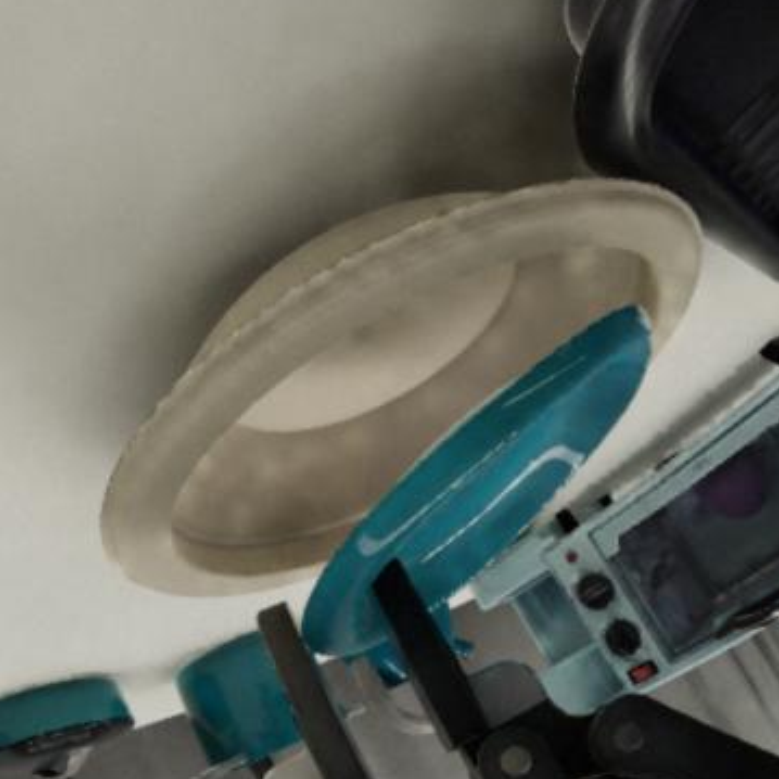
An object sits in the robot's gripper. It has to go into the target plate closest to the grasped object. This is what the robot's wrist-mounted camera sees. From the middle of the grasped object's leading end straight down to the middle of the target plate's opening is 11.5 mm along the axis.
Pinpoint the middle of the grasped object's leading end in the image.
[466, 470]
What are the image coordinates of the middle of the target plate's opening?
[445, 445]
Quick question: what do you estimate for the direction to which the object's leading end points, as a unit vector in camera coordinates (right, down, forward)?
[-0.67, -0.64, 0.37]
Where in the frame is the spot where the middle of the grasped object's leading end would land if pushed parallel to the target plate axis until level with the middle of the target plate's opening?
[440, 427]
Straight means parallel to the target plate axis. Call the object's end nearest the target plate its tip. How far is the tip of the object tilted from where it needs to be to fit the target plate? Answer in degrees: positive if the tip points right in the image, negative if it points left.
-13°
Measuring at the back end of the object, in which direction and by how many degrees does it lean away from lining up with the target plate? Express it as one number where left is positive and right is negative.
-13°
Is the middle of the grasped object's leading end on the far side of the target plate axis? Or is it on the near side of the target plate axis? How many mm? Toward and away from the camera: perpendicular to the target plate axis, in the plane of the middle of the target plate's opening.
13 mm to the near side
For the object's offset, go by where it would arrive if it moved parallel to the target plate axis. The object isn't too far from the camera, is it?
No, it isn't.
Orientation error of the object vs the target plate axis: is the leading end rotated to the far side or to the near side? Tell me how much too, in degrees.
1° to the far side
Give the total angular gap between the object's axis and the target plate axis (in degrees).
13
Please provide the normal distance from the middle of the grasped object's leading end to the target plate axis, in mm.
13
